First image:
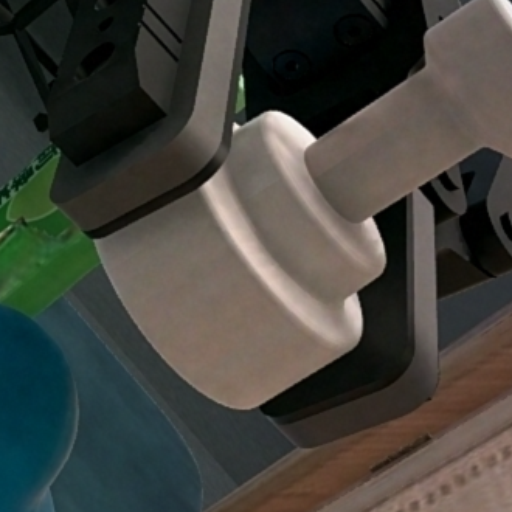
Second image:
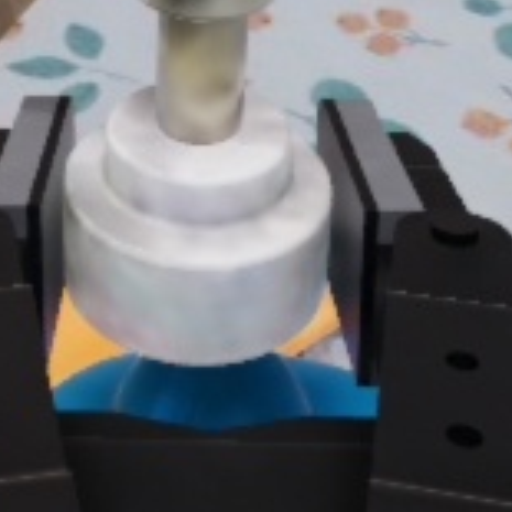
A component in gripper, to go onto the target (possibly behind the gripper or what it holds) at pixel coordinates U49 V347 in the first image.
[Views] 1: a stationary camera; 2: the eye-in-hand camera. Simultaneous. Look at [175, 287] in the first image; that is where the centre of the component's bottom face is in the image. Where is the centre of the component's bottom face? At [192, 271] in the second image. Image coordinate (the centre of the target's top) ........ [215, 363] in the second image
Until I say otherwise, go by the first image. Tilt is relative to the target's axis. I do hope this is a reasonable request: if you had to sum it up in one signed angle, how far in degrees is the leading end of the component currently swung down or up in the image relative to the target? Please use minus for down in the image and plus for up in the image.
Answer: +3°
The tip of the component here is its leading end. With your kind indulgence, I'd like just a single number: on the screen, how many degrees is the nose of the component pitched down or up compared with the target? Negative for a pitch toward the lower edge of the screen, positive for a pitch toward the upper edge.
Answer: +3°
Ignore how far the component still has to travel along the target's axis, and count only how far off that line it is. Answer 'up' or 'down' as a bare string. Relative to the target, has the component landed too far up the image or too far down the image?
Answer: down
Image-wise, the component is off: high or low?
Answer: Low
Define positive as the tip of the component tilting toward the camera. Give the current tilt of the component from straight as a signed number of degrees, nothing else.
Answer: -6
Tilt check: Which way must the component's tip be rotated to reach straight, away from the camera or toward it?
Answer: The tip must be rotated 6° toward the camera.
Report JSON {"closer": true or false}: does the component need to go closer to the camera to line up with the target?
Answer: {"closer": true}
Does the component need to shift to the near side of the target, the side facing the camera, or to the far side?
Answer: near
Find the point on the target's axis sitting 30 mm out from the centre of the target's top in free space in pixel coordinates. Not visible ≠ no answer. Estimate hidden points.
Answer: [224, 216]
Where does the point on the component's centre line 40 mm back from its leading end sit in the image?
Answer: [440, 115]
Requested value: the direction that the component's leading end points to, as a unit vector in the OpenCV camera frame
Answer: [-0.70, 0.56, 0.44]
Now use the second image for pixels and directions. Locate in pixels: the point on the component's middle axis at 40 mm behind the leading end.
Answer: [203, 15]
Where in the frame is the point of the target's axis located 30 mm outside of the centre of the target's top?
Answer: [224, 213]
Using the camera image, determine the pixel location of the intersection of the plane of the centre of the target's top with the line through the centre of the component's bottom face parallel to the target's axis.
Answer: [189, 360]
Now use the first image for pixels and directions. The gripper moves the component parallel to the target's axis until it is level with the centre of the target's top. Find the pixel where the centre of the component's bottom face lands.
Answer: [68, 366]
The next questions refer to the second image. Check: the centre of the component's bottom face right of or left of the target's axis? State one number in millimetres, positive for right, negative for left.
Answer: -4
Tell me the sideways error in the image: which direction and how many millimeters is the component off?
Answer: Left, 4 mm
